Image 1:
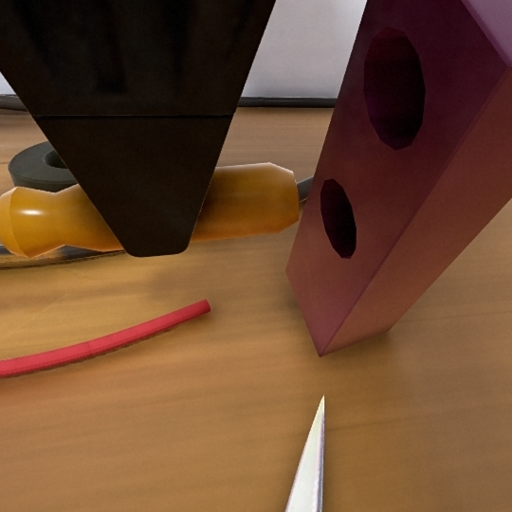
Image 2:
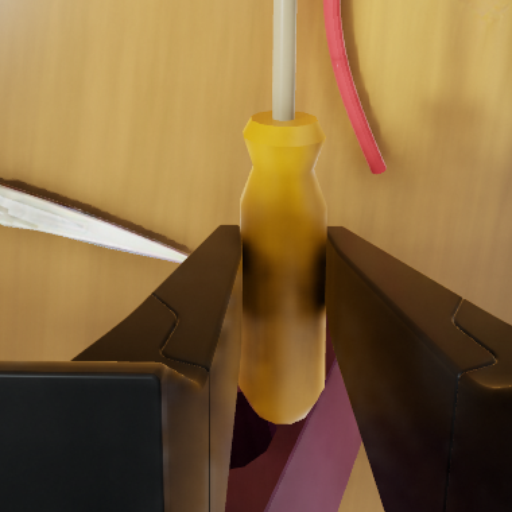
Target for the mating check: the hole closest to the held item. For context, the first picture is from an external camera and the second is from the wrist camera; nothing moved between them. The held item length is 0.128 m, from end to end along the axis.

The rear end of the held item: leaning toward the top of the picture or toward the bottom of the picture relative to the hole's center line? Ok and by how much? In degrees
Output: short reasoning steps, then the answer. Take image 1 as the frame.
Leading end at [299, 196]
50 mm back along its center line: [56, 219]
If it were straight, that would be at [48, 245]
The difference has a component of 26.9 px toward the top of the picture
At about 5.11 px/mm, that's 26.9 / 5.11 = 5.3 mm
Its rear end leans asin(5.3 / 50) = 6° that way, so its leading end points toward the bottom of the picture
Answer: Up, 6 degrees
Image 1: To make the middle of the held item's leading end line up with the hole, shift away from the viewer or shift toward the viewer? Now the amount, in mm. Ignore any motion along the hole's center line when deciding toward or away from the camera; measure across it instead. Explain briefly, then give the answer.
Image 1: leading end at [299, 196], hole at [337, 219]
Image 2: leading end at [279, 404], hole at [230, 428]
Let g be the gap along the axis, d the offset away from image 1's camera, and s the offset downward in image 1
s ≈ -7.2 mm
In image 1 it looks 7.5 mm out along the axis: 0.93 g + 0.38 d + 0.01 s = 7.5
In image 2 it looks 10.5 mm across the axis (right is positive): 0.94 d - 0.33 s = 10.5
Solving: g = 4.6 mm, d = 8.6 mm
Answer: Toward, 8.6 mm
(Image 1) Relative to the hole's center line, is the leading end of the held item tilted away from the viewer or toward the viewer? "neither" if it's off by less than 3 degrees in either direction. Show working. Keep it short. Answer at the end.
If it were straight, the held item would be seen about 72° from end-on
It's seen about 83° from end-on
Its rear end leans 83 - 72 = 11° away from the viewer, so its leading end points toward the viewer
Answer: Toward
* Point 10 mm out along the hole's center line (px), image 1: [296, 228]
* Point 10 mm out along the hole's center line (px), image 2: [219, 385]
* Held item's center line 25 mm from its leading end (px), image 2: [281, 287]
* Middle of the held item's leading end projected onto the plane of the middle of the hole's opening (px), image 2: [285, 425]
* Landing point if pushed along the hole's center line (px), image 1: [317, 192]
